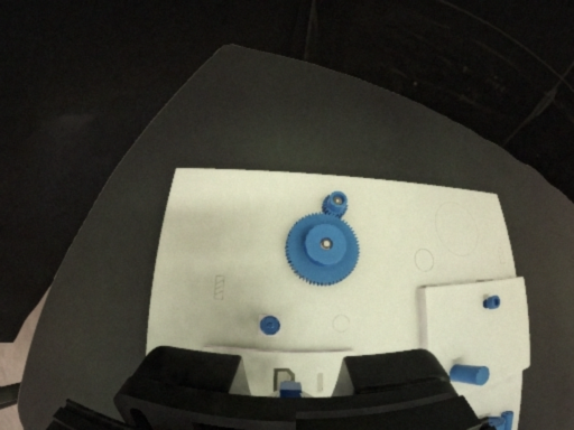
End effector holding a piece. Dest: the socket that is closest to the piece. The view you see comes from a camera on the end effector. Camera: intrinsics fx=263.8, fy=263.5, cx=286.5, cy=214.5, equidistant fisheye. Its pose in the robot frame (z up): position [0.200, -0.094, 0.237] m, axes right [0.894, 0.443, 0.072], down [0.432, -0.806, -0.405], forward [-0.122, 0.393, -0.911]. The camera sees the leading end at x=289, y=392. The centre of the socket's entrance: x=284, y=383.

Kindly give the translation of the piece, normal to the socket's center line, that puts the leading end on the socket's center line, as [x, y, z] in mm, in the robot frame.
[-2.3, -0.1, 0.0]
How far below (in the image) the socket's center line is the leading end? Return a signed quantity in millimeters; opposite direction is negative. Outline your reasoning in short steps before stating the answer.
Leading end at x=289, y=392, socket at x=284, y=383
Gap along the axis ≈ 25.5 mm
Pushed straight in, it lands at x=286, y=384
Its miss has a component of 1.2 px toward the bottom of the picture
Scale that way ≈ 1.23 px/mm
Offset = 1.2 / 1.23 = 1.0 mm
Final answer: 1.0
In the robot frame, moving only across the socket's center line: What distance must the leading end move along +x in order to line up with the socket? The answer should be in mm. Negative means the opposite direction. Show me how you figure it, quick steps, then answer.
Move right ≈ -2.1 mm, along [0.90, 0.44, 0.00]
Move toward the bottom of the picture ≈ -1.0 mm, along [0.44, -0.90, 0.00]
x: -2.1 × 0.9 + -1.0 × 0.44 = -2.3 mm
Final answer: -2.3
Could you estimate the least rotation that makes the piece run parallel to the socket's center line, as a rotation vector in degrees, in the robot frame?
[-6, 2, 0]
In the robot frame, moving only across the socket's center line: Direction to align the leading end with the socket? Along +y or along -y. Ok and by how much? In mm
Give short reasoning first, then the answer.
Move right ≈ -2.1 mm, along [0.90, 0.44, 0.00]
Move toward the bottom of the picture ≈ -1.0 mm, along [0.44, -0.90, 0.00]
y: -2.1 × 0.44 + -1.0 × -0.9 = 0.0 mm
Final answer: 0.0 mm
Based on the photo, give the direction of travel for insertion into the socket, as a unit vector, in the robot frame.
[0.00, 0.00, -1.00]
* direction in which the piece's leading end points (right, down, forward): [0.01, 0.34, 0.94]
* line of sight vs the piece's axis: 19°
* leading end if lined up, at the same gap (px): x=286, y=391
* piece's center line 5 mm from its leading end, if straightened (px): x=290, y=394
